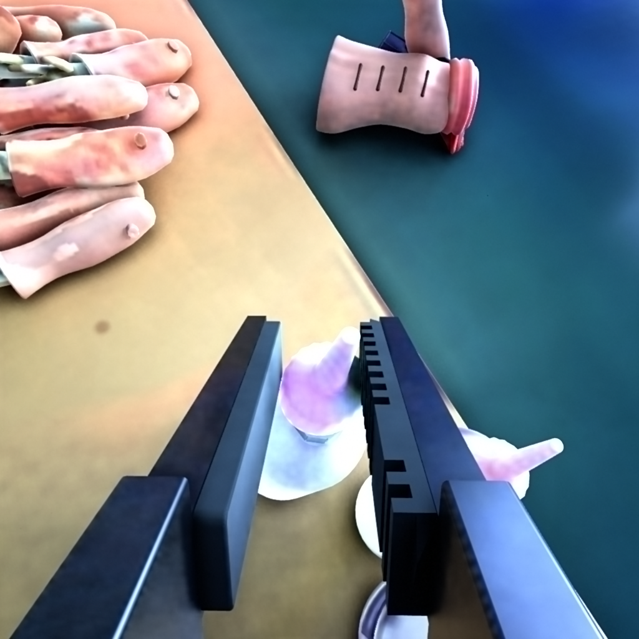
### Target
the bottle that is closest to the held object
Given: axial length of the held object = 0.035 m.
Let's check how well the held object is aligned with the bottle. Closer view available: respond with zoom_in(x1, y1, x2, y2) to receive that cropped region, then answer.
zoom_in(180, 280, 400, 500)
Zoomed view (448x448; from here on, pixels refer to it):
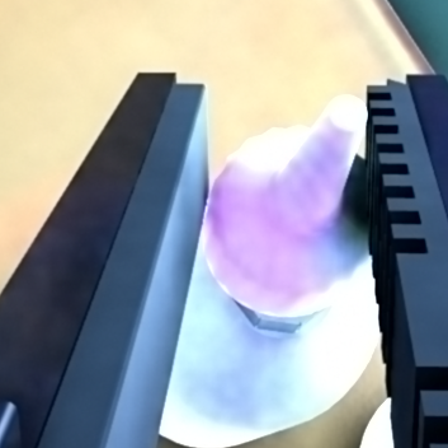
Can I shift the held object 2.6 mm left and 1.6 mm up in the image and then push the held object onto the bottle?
Not yet. That move goes the wrong way. Shift the held object 2.6 mm right and 1.6 mm up in the image. Then push it straight on.
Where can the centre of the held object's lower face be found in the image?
(283, 235)
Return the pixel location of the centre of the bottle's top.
(285, 272)
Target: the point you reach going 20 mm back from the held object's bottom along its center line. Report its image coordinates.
(311, 175)
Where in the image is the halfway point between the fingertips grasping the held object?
(290, 138)
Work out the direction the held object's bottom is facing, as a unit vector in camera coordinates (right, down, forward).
[-0.12, 0.39, 0.91]
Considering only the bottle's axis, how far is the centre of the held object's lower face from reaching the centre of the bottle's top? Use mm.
Can't tell exactly from nearly end-on: probably 17 to 30 mm. A side view would help.
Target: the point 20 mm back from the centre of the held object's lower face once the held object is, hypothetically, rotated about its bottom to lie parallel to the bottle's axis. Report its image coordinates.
(307, 171)
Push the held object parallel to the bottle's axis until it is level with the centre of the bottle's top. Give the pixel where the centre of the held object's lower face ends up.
(263, 285)
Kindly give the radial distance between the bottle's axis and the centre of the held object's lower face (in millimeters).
3.1
